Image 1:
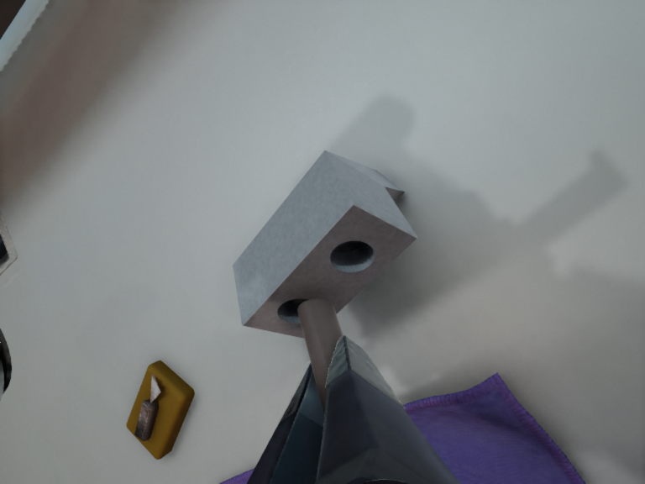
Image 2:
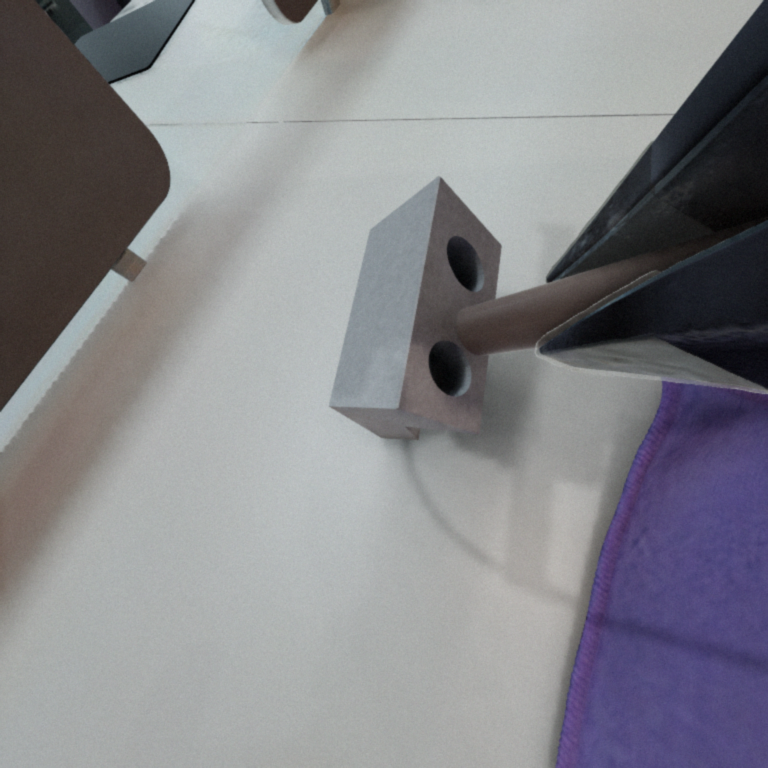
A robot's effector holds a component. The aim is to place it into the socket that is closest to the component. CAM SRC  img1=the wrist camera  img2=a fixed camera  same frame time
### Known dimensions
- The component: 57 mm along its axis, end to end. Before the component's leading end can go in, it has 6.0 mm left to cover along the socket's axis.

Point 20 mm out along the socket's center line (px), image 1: (311, 354)
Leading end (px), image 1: (315, 308)
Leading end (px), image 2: (472, 333)
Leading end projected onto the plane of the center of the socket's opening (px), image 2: (454, 336)
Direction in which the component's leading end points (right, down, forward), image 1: [-0.25, -0.67, 0.69]
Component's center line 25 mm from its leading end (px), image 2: (578, 310)
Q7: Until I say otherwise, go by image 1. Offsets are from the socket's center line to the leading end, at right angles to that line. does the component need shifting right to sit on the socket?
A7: no
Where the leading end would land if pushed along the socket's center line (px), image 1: (311, 296)
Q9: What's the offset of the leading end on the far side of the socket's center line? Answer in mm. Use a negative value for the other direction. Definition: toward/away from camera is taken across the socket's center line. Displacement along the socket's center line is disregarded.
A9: -6.9
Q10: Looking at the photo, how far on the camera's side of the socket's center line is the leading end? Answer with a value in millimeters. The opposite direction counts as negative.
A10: 6.9
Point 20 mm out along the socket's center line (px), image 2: (522, 361)
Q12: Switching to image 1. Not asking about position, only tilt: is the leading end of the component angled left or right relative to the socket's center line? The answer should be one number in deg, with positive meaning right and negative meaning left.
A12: 1
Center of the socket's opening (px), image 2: (451, 368)
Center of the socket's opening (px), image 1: (299, 311)
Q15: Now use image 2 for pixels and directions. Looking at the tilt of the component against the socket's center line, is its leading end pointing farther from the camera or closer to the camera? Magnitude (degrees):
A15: Farther, 1°
